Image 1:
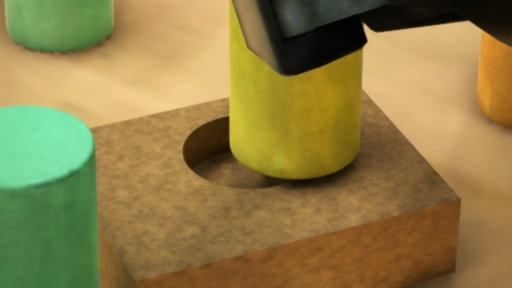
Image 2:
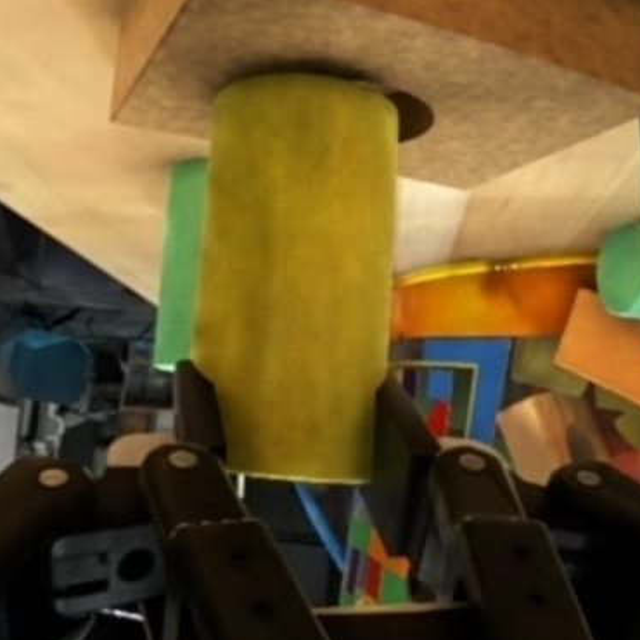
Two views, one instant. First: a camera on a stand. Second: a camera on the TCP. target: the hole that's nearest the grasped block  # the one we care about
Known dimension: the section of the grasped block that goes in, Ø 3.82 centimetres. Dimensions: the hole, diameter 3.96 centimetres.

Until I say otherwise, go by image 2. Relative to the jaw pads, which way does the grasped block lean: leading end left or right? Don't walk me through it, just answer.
right
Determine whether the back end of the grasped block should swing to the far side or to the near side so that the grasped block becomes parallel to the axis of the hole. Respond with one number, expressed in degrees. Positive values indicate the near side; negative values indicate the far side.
1
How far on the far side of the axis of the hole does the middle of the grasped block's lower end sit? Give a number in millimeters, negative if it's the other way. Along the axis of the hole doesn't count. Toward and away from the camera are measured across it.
-10.3
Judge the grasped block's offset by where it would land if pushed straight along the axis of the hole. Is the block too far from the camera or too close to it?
Too close to the camera, by 10.3 mm.
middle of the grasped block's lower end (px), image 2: (306, 108)
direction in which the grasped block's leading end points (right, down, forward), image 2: [0.10, -0.99, 0.13]
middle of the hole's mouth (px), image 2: (344, 117)
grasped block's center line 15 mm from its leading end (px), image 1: (295, 102)
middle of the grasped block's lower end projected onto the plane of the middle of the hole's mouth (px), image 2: (306, 97)
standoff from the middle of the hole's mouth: 2.4 mm
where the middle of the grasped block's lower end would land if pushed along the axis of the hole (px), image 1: (294, 152)
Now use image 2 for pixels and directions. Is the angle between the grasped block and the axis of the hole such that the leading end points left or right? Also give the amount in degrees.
1° right
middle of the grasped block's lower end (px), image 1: (294, 145)
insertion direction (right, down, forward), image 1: [-0.01, 0.83, 0.55]
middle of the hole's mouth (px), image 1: (249, 150)
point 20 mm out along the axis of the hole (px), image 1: (250, 93)
